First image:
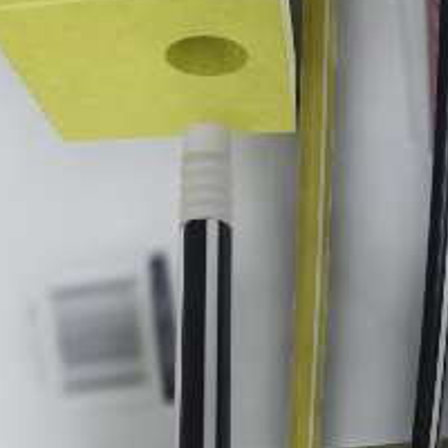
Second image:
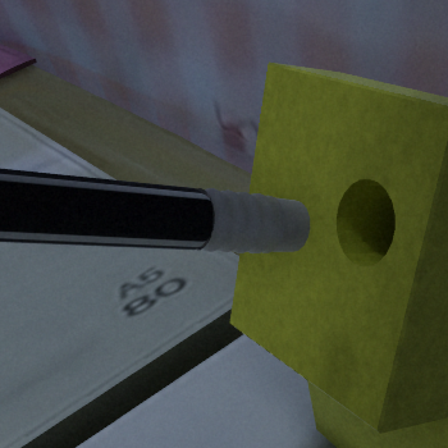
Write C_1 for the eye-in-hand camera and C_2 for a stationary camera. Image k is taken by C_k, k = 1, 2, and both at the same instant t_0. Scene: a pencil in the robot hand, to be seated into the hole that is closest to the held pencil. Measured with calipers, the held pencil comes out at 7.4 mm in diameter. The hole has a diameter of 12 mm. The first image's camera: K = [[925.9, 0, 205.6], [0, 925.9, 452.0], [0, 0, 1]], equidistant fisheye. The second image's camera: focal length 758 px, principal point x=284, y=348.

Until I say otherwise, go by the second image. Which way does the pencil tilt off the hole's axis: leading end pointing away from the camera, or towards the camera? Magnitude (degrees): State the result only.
Away, 2°
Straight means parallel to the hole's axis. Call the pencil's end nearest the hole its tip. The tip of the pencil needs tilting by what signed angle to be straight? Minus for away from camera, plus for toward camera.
+2°
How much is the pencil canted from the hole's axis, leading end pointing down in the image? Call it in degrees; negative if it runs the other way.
4
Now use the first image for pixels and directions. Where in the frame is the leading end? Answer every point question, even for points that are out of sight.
x=207, y=130
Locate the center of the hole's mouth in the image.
x=206, y=56
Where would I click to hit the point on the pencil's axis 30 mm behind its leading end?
x=204, y=334
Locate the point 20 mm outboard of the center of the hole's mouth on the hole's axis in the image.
x=203, y=182
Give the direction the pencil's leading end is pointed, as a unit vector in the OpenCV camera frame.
[0.01, -0.99, 0.17]
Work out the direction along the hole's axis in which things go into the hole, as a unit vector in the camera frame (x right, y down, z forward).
[0.02, -1.00, 0.09]
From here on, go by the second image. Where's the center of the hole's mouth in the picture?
x=364, y=223
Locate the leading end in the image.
x=297, y=226
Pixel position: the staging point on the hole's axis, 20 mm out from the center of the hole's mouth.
x=244, y=224
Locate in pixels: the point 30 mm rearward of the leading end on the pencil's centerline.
x=77, y=210
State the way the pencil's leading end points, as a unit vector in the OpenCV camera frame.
[0.78, -0.05, 0.62]
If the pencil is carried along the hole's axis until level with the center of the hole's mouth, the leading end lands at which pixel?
x=365, y=225
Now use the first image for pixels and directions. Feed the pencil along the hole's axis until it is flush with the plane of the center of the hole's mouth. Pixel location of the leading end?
x=209, y=57
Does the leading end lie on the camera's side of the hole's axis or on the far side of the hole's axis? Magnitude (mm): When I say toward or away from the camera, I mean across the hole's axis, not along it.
0 mm
